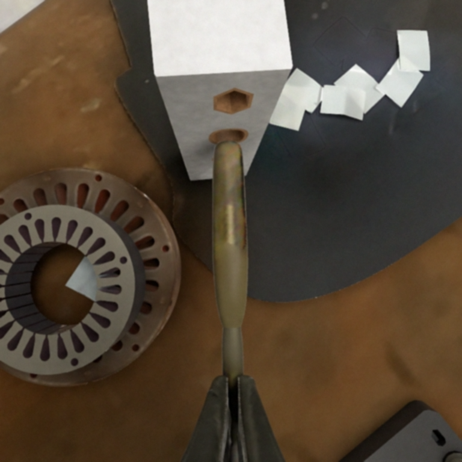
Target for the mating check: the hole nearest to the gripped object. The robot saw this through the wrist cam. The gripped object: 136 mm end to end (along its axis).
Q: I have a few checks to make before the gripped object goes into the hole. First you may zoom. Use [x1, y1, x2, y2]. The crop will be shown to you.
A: [140, 110, 300, 270]
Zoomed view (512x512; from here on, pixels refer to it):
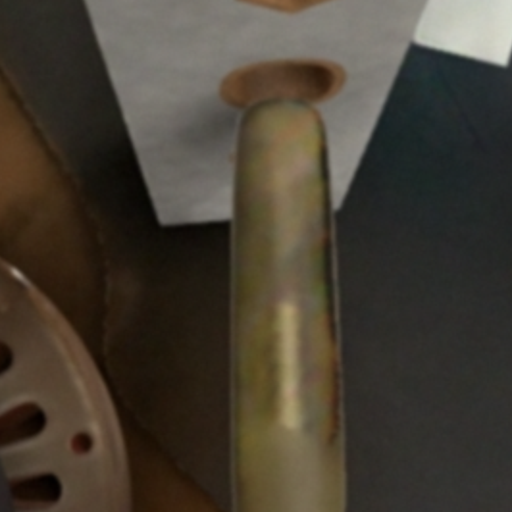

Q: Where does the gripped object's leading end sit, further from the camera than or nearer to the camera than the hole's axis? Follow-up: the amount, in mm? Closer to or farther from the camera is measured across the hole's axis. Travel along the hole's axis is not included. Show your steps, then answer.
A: Leading end at (280, 111), hole at (282, 86)
Gap along the axis ≈ 4.1 mm
Pushed straight in, it lands at (276, 81)
Its miss has a component of 5.7 px nearer to the camera
Scale that way ≈ 3.4 px/mm
Offset = 5.7 / 3.4 = 1.7 mm
Answer: Nearer, 1.7 mm

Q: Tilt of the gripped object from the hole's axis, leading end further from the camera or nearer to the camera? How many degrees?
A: Further, 5 degrees

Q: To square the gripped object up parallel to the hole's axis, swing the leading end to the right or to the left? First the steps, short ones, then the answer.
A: Leading end at (280, 111)
50 mm back along its center line: (287, 498)
If it were straight, that would be at (323, 495)
The difference has a component of 34.9 px to the left
At about 8.11 px/mm, that's 34.9 / 8.11 = 4.3 mm
Its back end leans asin(4.3 / 50) = 5° that way, so its leading end points to the right
Answer: Left
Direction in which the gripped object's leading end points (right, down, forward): [-0.02, -0.99, 0.16]
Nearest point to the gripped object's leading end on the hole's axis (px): (286, 115)
